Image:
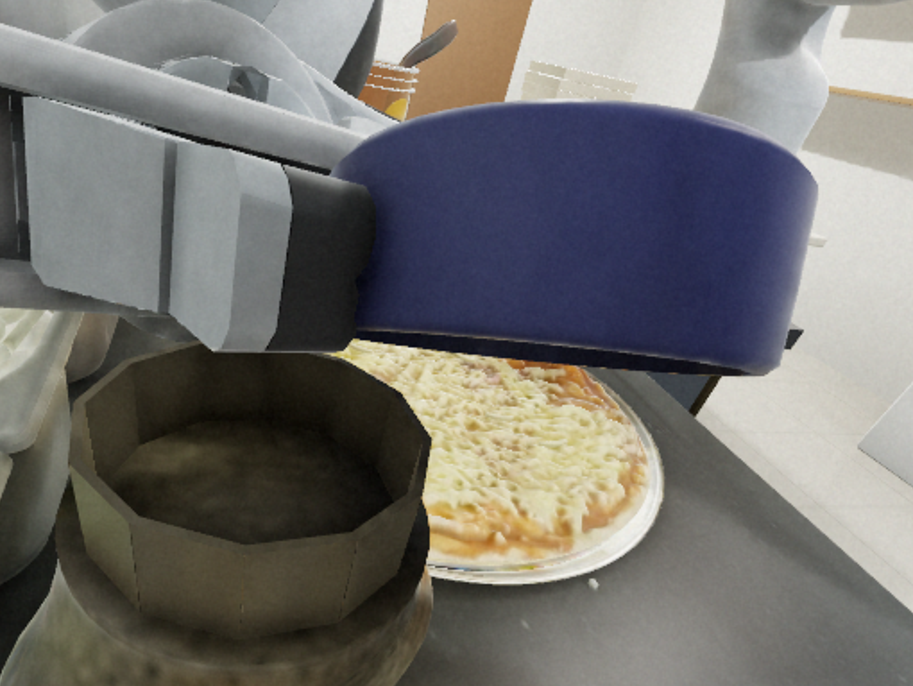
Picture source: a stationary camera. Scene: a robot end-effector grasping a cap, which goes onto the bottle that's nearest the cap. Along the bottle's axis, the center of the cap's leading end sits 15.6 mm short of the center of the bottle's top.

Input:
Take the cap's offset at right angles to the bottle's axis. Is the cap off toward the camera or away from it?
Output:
away
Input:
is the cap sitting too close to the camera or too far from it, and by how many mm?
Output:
too far from the camera, 7 mm
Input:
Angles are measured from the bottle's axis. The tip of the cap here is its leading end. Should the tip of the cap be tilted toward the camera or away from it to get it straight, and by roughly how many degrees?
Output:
Away from the camera, 27.1°
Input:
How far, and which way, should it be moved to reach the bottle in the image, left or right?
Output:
33 mm left
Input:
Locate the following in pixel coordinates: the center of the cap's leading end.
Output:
(521, 353)
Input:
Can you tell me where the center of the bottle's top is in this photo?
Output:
(262, 421)
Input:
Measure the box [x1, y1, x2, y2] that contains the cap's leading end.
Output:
[312, 327, 777, 377]
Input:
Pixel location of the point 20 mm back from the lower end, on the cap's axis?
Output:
(546, 197)
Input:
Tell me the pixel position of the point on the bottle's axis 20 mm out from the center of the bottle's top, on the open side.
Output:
(272, 286)
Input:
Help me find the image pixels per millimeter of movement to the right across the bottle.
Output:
6.9
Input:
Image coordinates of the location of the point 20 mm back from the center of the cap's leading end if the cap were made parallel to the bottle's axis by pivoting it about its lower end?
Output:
(582, 196)
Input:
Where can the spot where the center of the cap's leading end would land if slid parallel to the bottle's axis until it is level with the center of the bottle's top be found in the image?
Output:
(485, 444)
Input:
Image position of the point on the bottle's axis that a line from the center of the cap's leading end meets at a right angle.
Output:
(269, 320)
